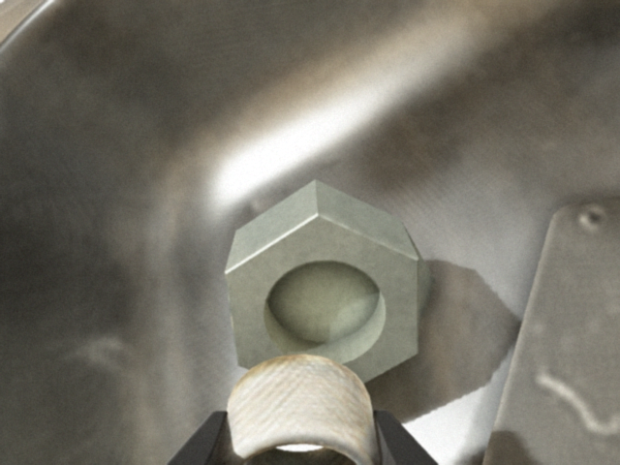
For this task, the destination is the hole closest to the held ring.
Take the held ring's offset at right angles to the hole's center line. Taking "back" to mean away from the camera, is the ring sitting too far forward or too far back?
too far back
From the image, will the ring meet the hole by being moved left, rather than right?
No
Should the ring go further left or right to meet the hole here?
right
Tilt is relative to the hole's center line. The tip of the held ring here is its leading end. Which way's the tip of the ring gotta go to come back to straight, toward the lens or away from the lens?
Away
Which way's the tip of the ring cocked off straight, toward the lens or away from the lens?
Toward
